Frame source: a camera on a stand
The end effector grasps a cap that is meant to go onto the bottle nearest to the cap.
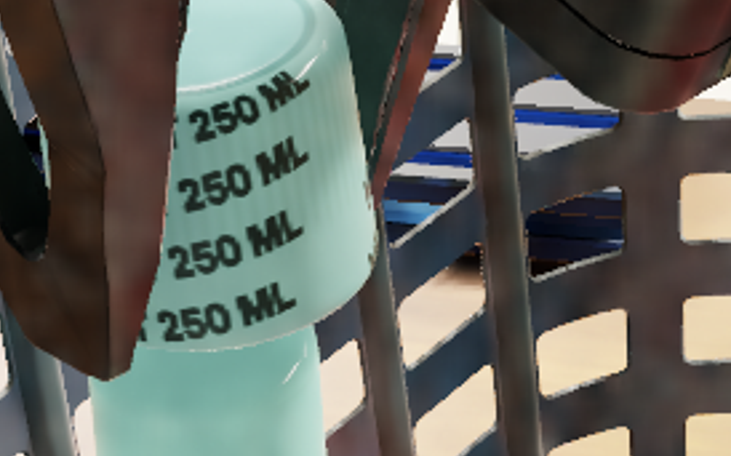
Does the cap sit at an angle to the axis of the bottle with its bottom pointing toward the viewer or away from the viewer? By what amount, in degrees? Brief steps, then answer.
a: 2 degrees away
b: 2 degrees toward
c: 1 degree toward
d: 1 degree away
Bottom at (220, 273)
20 mm back along its center line: (196, 106)
If it were straight, that would be at (207, 108)
The difference has a component of 3.6 px away from the viewer
At about 5.0 px/mm, that's 3.6 / 5.0 = 0.7 mm
Its tail end leans asin(0.7 / 20) = 2° that way, so its bottom points toward the viewer
So: b

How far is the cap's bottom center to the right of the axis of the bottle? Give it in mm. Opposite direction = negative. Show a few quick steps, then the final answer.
Bottom at (220, 273), bottle at (201, 340)
Gap along the axis ≈ 5.6 mm
Pushed straight on, it lands at (224, 317)
Its miss has a component of 24.5 px to the right
Scale that way ≈ 9.51 px/mm
Offset = 24.5 / 9.51 = 2.6 mm
So: 2.6

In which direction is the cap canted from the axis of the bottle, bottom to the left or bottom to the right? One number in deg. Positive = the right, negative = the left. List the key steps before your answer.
Bottom at (220, 273)
20 mm back along its center line: (196, 106)
If it were straight, that would be at (207, 108)
The difference has a component of 11.1 px to the left
At about 9.87 px/mm, that's 11.1 / 9.87 = 1.1 mm
Its tail end leans asin(1.1 / 20) = 3° that way, so its bottom points to the right
So: 3

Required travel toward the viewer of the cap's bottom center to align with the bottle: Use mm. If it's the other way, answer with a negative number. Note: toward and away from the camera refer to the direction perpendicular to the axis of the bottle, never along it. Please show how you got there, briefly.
Bottom at (220, 273), bottle at (201, 340)
Gap along the axis ≈ 5.6 mm
Pushed straight on, it lands at (224, 317)
Its miss has a component of 21.9 px away from the viewer
Scale that way ≈ 5.38 px/mm
Offset = 21.9 / 5.38 = 4.1 mm
So: 4.1
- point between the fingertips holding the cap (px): (199, 259)
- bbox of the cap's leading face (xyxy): [65, 192, 378, 360]
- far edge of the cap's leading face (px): (213, 194)
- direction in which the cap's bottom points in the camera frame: [0.14, 0.85, 0.51]
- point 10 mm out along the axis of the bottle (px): (194, 261)
